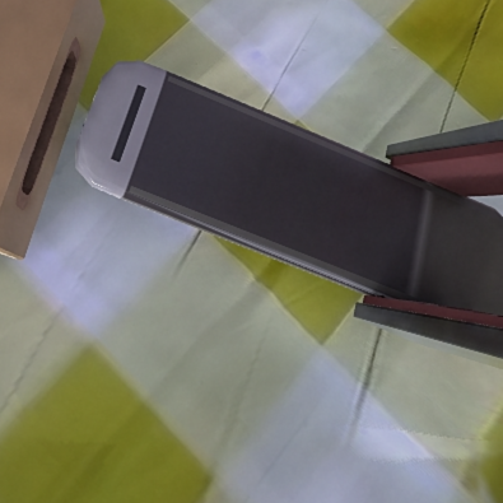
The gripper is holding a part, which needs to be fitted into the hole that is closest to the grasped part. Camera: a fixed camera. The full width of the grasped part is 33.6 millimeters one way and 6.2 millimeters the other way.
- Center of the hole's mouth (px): (50,120)
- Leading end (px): (89,110)
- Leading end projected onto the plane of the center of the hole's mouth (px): (68,106)
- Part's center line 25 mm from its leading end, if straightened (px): (193,133)
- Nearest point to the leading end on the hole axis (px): (73,125)
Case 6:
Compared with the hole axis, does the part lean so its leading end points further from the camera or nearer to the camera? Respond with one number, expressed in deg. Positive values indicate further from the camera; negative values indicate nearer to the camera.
-19
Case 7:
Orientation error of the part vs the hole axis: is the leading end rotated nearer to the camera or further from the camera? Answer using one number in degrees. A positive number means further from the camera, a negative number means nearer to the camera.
-19
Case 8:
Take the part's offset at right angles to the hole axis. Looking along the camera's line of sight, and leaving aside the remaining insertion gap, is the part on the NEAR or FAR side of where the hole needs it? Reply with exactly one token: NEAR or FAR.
FAR
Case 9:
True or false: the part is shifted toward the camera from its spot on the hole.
False
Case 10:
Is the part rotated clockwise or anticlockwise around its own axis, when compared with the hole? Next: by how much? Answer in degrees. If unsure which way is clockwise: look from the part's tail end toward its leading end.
Anticlockwise, 1°
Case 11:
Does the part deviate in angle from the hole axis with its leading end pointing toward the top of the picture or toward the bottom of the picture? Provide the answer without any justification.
Up
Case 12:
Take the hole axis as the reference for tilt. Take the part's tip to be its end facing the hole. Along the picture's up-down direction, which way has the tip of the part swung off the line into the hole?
Upward
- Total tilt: 21°
